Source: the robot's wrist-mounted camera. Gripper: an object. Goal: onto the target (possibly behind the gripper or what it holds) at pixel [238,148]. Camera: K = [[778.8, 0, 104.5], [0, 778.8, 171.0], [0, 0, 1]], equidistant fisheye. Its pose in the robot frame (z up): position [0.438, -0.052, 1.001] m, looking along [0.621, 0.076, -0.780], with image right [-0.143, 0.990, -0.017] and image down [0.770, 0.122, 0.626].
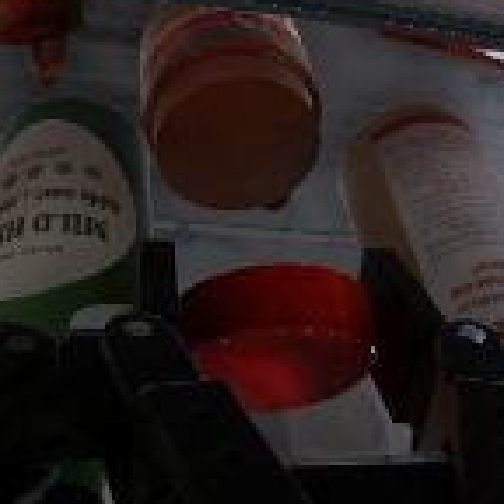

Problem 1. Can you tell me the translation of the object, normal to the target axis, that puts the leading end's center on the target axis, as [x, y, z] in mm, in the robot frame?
[-14.7, -5.5, 0.0]
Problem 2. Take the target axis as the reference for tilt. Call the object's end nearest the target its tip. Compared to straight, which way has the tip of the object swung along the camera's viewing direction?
Toward the camera
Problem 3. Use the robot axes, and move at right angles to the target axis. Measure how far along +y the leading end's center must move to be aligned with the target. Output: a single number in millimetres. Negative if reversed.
-5.5
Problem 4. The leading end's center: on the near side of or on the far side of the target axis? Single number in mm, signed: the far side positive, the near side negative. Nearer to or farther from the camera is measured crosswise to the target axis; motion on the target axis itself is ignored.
15.7
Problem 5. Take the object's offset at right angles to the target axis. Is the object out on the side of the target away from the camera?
Yes
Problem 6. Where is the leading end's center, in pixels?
(266, 320)
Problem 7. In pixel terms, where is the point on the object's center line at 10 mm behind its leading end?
(271, 362)
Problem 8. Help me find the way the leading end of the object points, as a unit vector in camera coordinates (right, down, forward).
[0.02, -0.76, 0.65]
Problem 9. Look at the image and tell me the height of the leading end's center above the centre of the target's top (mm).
39.9 mm
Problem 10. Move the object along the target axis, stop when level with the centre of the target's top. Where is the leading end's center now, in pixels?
(245, 197)
